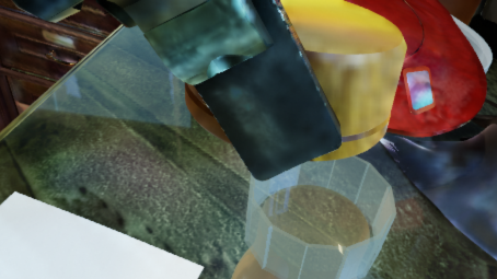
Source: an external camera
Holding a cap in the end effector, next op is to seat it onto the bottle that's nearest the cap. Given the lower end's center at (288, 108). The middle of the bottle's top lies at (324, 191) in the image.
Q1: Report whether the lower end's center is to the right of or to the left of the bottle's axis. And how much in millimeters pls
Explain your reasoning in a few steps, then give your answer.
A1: Lower end at (288, 108), bottle at (324, 191)
Gap along the axis ≈ 30.5 mm
Pushed straight on, it lands at (275, 191)
Its miss has a component of 47.9 px to the left
Scale that way ≈ 3.2 px/mm
Offset = 47.9 / 3.2 = 15.0 mm
=> 15.0 mm left

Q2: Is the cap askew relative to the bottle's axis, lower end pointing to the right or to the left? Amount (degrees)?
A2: 3° right

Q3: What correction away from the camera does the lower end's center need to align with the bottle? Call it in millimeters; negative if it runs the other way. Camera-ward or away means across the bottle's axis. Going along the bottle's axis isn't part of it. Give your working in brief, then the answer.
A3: Lower end at (288, 108), bottle at (324, 191)
Gap along the axis ≈ 30.5 mm
Pushed straight on, it lands at (275, 191)
Its miss has a component of 9.9 px nearer to the camera
Scale that way ≈ 2.19 px/mm
Offset = 9.9 / 2.19 = 4.5 mm
=> 4.5

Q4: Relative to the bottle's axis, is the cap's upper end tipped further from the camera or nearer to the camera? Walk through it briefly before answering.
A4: If it were straight, the cap would be seen about 56° from end-on
It's seen about 65° from end-on
Its upper end leans 65 - 56 = 9° further from the camera, so its lower end points nearer to the camera
=> Further
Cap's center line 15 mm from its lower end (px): (295, 51)
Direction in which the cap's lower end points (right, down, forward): [-0.17, 0.77, 0.62]
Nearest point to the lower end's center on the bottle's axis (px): (345, 112)
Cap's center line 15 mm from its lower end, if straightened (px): (297, 56)
